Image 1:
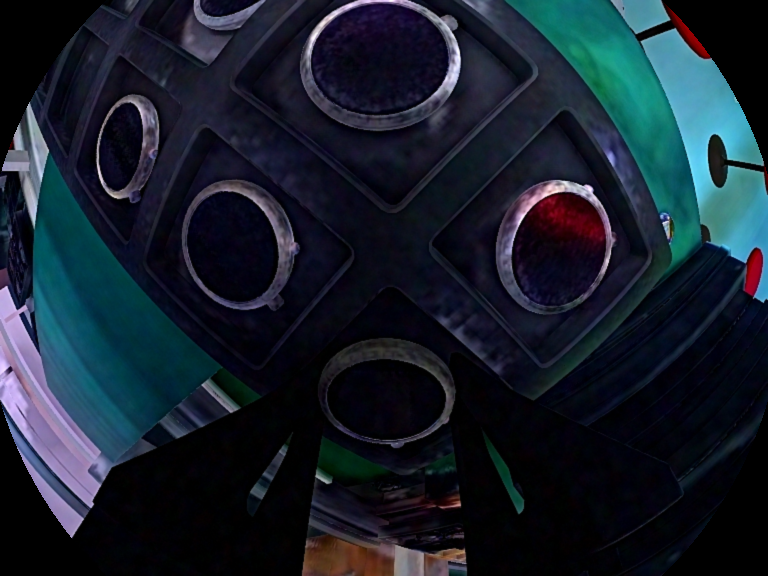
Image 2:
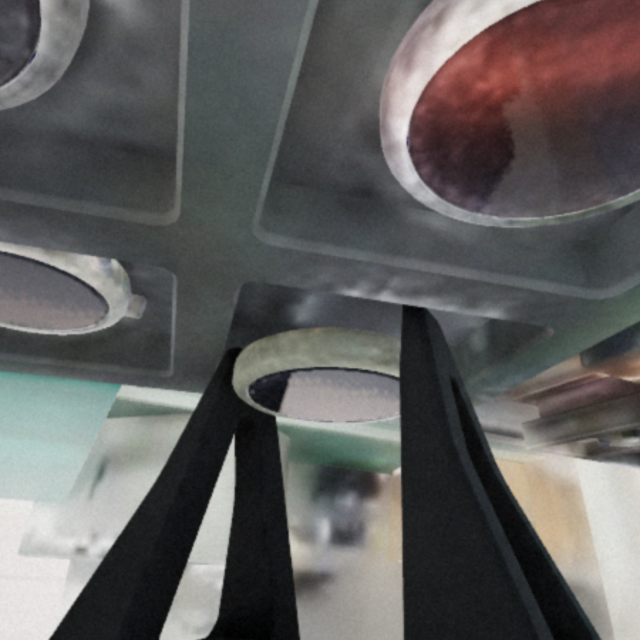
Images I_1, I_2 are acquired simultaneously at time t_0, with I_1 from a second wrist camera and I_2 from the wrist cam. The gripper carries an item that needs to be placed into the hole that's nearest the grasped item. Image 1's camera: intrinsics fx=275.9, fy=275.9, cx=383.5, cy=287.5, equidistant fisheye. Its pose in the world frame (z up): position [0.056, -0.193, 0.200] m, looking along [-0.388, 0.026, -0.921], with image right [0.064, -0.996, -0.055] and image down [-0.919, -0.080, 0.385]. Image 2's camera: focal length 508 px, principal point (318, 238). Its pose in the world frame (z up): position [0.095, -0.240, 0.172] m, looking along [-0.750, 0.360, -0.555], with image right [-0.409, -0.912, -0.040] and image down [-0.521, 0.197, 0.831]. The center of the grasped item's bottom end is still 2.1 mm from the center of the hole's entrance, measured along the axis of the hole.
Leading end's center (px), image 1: (386, 389)
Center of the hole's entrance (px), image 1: (398, 397)
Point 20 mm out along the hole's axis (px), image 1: (397, 441)
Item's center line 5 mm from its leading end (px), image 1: (386, 400)
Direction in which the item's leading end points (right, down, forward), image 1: [0.04, -0.37, 0.93]
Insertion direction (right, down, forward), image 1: [0.06, -0.38, 0.92]
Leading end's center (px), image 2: (333, 363)
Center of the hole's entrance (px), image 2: (360, 360)
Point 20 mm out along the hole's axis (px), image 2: (360, 448)
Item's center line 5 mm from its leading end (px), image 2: (333, 384)
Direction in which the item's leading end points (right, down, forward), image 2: [0.03, -0.82, 0.57]
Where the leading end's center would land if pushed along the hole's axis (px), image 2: (333, 354)
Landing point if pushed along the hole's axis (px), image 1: (387, 385)

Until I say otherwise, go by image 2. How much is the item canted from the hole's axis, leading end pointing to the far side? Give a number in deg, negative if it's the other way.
1

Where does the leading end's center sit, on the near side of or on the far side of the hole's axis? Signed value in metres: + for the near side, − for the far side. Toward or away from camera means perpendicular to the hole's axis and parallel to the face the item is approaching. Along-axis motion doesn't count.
0.003

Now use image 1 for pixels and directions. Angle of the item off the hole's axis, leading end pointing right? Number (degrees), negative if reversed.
-1
